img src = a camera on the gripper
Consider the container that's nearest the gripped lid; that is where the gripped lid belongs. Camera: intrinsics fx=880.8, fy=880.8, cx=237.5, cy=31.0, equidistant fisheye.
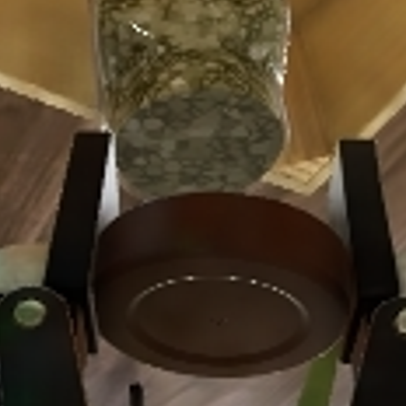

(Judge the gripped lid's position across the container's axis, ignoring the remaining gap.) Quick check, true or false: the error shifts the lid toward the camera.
True
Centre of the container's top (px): (199, 153)
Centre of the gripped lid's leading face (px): (221, 267)
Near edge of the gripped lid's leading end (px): (209, 188)
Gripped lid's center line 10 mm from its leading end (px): (218, 316)
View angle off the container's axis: 48.9°
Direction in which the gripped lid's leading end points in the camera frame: [0.03, -0.66, 0.75]
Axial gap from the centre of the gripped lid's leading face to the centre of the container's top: 28.6 mm
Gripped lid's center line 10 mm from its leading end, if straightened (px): (228, 315)
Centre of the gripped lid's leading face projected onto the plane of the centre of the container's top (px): (202, 147)
